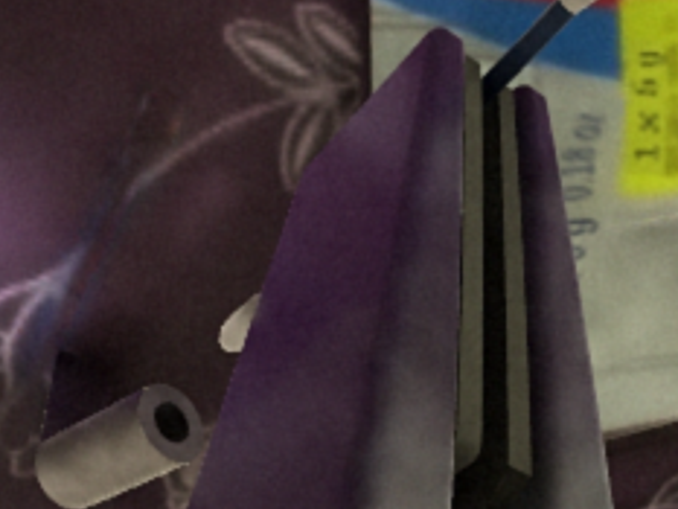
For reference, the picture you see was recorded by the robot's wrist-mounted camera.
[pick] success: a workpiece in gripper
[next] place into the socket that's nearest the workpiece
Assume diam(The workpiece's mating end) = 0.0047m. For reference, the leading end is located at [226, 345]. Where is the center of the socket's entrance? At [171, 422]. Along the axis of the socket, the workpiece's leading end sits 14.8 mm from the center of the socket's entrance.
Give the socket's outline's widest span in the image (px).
45 px
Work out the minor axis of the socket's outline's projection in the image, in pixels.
30 px
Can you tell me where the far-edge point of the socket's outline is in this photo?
[184, 415]
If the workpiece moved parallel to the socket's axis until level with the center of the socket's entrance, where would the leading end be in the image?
[154, 384]
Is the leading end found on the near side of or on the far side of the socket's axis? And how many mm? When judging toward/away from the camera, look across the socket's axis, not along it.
far side, 0.8 mm
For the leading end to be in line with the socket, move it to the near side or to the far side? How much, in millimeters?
near side, 0.8 mm
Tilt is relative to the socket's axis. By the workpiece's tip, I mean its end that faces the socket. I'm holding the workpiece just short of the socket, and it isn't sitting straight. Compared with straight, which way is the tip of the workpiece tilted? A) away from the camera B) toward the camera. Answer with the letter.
A
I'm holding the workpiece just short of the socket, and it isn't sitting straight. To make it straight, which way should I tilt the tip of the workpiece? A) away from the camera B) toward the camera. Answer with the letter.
B
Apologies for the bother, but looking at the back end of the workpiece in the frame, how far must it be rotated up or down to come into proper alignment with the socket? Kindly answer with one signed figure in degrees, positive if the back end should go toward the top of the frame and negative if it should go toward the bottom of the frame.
-9°
